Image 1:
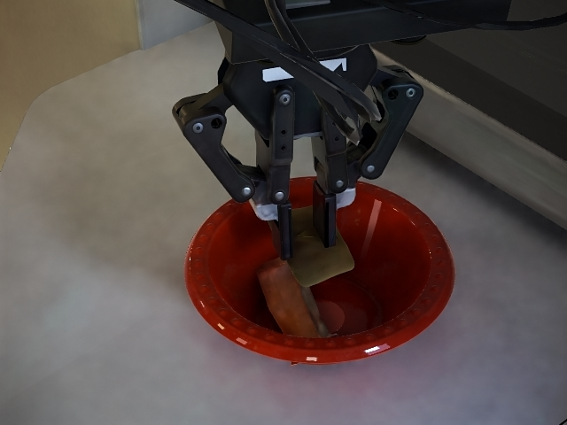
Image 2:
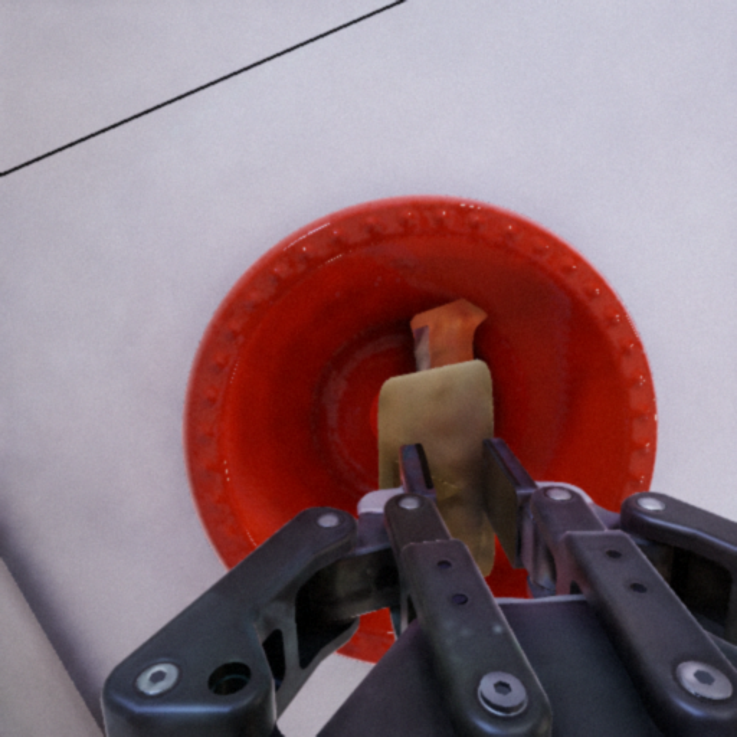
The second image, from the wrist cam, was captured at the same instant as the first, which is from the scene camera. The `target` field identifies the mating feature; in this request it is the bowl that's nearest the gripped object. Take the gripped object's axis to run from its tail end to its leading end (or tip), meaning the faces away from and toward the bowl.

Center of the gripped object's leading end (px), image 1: (311, 245)
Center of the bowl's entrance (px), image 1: (319, 257)
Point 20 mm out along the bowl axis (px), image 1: (319, 230)
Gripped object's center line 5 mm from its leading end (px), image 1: (310, 238)
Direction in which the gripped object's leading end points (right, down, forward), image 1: [0.03, 0.78, 0.63]
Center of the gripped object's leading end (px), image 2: (436, 471)
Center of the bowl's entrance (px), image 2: (429, 438)
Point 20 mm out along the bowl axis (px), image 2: (442, 452)
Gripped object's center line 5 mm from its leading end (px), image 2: (439, 476)
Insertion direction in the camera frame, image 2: [-0.07, -0.07, 1.00]
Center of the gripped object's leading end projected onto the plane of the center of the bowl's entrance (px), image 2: (435, 470)
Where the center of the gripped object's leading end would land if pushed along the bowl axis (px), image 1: (311, 247)
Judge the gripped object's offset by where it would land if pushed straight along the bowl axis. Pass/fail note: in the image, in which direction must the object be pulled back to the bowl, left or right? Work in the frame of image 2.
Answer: Left
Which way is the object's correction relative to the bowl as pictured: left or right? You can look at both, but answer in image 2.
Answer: Left
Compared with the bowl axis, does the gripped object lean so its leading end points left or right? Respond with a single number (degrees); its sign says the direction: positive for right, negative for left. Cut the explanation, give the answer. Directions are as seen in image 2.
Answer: -1
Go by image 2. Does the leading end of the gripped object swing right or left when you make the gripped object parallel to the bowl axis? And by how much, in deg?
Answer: Right, 1°
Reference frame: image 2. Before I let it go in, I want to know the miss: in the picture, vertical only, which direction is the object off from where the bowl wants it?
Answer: Down
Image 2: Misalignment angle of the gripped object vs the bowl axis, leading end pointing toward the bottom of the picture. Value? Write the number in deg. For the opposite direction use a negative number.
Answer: -1
